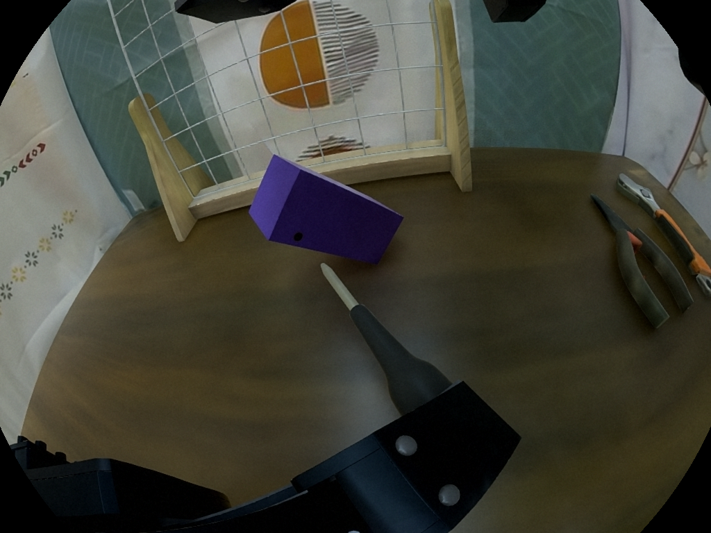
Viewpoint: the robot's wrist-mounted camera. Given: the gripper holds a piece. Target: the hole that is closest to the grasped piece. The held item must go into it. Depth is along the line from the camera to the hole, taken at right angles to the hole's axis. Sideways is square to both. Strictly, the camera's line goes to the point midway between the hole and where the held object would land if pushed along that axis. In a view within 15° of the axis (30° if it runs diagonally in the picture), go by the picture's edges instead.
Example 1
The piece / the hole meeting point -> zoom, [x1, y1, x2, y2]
[270, 220, 380, 330]
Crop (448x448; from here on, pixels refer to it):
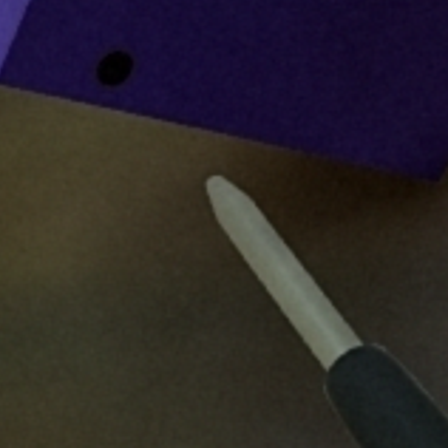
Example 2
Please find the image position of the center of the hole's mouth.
(115, 68)
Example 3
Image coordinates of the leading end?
(214, 183)
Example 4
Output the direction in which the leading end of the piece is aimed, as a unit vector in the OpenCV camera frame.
[-0.50, -0.56, 0.66]
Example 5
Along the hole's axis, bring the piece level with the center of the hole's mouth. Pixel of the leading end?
(119, 80)
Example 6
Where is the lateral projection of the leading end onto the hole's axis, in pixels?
(210, 170)
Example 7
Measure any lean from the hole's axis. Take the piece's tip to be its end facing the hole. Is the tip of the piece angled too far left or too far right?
Too far right
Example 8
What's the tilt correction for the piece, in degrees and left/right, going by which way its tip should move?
4.5° left
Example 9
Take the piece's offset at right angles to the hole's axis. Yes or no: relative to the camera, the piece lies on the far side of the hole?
Yes
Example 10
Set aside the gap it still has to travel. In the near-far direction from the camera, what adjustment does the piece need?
Move it nearer the camera.
